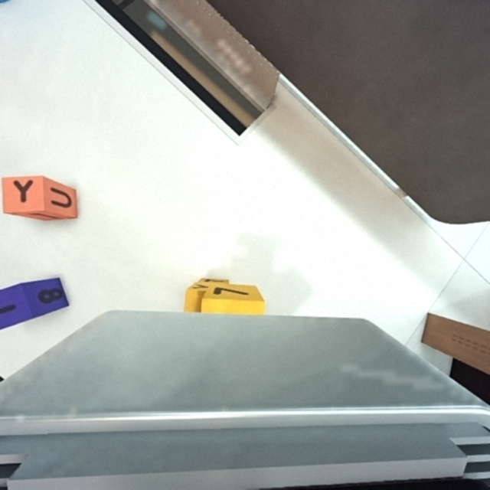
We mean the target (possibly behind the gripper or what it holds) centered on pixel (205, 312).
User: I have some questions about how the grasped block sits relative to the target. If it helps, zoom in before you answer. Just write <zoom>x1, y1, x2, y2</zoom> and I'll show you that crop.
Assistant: <zoom>140, 210, 300, 370</zoom>
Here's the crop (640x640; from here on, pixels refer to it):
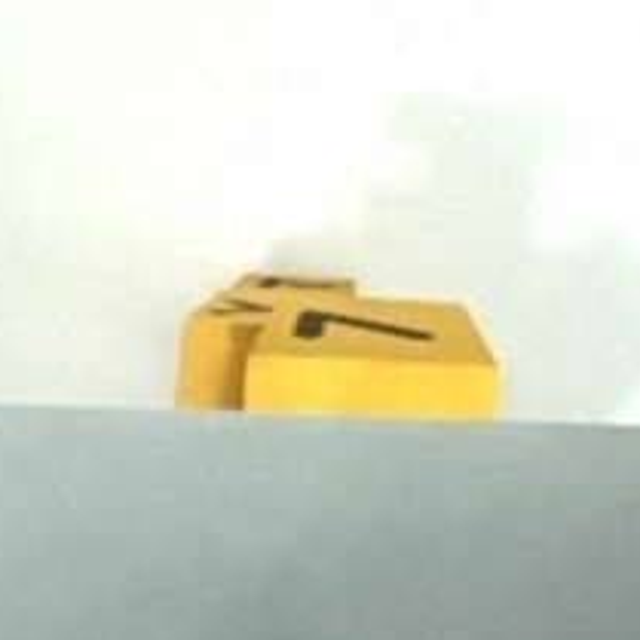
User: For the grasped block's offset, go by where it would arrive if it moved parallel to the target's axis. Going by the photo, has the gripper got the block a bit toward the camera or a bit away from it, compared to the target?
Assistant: A bit toward the camera, 17 mm.
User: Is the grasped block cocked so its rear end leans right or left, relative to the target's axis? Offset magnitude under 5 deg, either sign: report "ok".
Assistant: ok
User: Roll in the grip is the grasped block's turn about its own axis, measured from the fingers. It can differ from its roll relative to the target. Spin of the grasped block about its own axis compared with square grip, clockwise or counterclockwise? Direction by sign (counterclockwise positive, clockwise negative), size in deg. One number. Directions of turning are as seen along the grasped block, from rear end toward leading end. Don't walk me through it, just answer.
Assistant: 0
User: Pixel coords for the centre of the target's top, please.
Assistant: (260, 410)
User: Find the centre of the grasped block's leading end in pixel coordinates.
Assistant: (367, 388)
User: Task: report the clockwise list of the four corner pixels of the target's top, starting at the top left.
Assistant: (183, 318), (353, 330), (337, 501), (163, 494)
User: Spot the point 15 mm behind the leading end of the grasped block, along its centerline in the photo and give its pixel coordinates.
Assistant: (366, 412)
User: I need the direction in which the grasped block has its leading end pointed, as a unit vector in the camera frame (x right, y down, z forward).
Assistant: [-0.08, 0.00, 1.00]
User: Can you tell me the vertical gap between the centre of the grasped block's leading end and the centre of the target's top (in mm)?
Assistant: 17 mm
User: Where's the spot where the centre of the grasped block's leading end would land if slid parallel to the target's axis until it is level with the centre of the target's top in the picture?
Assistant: (366, 368)
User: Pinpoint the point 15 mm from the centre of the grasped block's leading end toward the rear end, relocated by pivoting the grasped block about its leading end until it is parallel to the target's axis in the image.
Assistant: (368, 408)
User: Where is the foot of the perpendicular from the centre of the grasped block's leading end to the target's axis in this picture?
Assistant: (251, 434)
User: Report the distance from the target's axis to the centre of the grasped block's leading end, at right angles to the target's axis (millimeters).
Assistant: 33 mm
